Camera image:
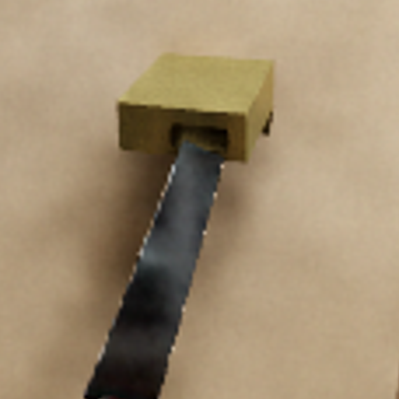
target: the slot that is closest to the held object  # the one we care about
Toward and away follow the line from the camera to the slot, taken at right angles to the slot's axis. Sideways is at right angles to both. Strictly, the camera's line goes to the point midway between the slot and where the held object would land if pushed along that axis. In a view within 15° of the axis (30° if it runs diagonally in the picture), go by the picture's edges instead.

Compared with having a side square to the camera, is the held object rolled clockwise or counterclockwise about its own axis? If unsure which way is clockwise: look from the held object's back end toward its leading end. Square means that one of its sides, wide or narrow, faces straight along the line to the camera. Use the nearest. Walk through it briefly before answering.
Across its leading end, its midline runs from x=182, y=142 to x=223, y=161
Square to the camera, that would run from x=181, y=145 to x=224, y=158
So it's rolled about 9° clockwise
So: clockwise
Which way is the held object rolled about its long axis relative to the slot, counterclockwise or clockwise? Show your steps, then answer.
Across its leading end, its midline runs from x=182, y=142 to x=223, y=161
Matched to the slot, that would run from x=180, y=150 to x=225, y=152
So it's rolled about 25° clockwise
So: clockwise
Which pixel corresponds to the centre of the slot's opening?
x=199, y=137
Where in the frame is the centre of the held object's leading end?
x=202, y=152
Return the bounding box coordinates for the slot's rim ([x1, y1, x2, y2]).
[169, 123, 229, 152]
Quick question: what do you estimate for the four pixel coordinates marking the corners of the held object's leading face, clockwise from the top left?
x=184, y=138, x=225, y=157, x=221, y=165, x=180, y=146
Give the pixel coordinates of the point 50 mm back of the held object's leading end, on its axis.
x=171, y=252
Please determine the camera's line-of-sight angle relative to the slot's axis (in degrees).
30 deg
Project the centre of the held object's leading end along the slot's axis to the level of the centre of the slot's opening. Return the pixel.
x=203, y=150
